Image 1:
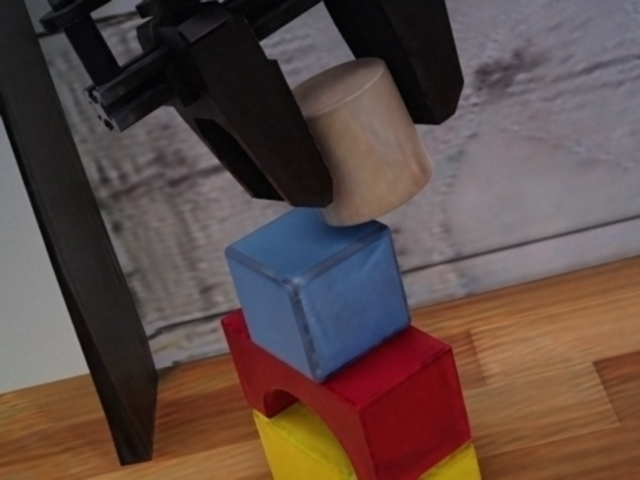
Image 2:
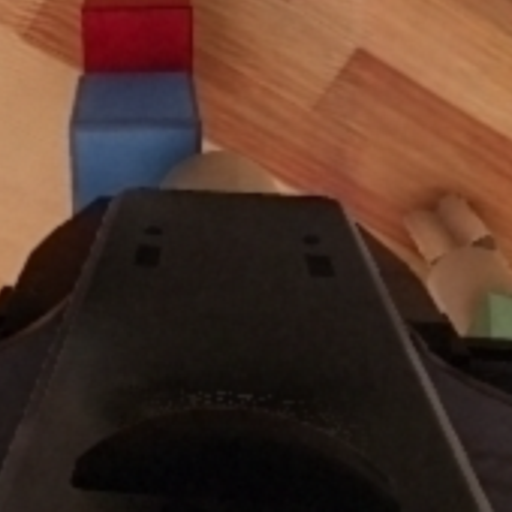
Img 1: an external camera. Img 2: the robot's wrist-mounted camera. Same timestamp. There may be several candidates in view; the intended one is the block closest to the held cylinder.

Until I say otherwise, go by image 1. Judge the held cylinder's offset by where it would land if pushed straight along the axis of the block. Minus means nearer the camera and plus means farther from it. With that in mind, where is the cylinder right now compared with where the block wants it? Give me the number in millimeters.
+4 mm
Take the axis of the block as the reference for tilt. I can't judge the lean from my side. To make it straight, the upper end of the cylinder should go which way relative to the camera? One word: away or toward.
toward
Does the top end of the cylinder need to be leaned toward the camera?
Yes
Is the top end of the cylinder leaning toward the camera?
No
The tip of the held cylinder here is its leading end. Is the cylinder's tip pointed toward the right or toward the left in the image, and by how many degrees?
Toward the right, 11°
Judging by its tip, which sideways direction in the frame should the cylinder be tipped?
Left
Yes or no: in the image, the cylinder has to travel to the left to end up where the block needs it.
Yes
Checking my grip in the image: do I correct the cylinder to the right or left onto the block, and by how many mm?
Left, 19 mm
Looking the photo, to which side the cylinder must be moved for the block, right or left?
Left
